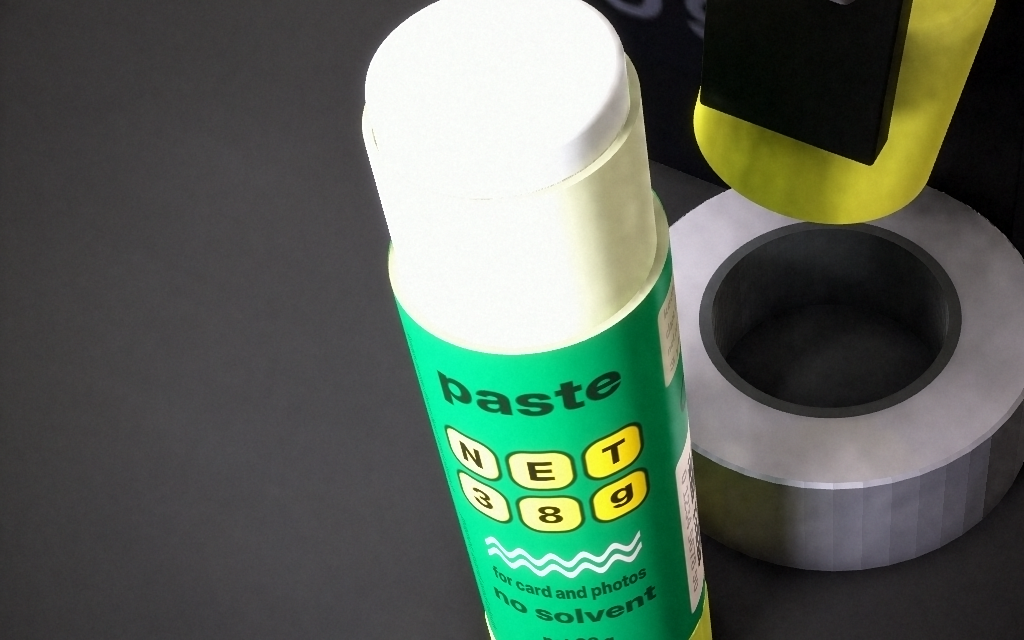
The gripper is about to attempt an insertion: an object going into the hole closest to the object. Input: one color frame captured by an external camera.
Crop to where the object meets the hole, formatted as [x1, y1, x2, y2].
[474, 10, 1024, 560]
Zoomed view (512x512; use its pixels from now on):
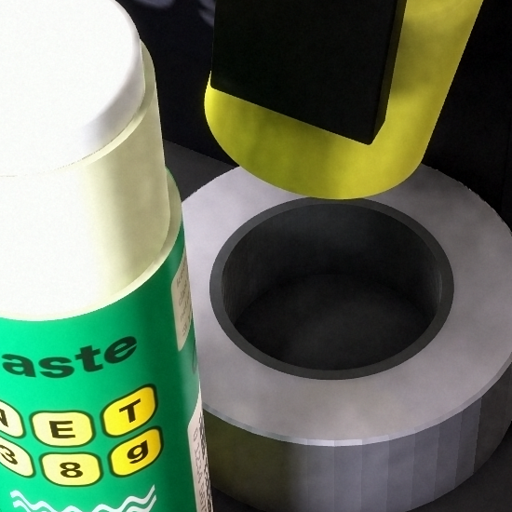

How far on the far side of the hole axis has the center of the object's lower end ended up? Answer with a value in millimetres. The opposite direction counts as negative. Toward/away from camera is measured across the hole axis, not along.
-2

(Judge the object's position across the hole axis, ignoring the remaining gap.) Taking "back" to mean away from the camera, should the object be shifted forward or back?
back

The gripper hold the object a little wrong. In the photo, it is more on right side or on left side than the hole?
Left side

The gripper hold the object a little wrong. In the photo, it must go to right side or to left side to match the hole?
Right side

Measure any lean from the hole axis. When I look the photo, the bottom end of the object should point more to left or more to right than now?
right

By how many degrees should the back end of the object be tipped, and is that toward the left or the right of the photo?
13°, toward the left.
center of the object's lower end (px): (315, 117)
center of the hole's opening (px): (330, 283)
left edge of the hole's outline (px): (220, 284)
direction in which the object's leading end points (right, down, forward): [-0.10, 0.64, 0.76]
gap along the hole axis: 38 mm
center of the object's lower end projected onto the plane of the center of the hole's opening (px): (317, 294)
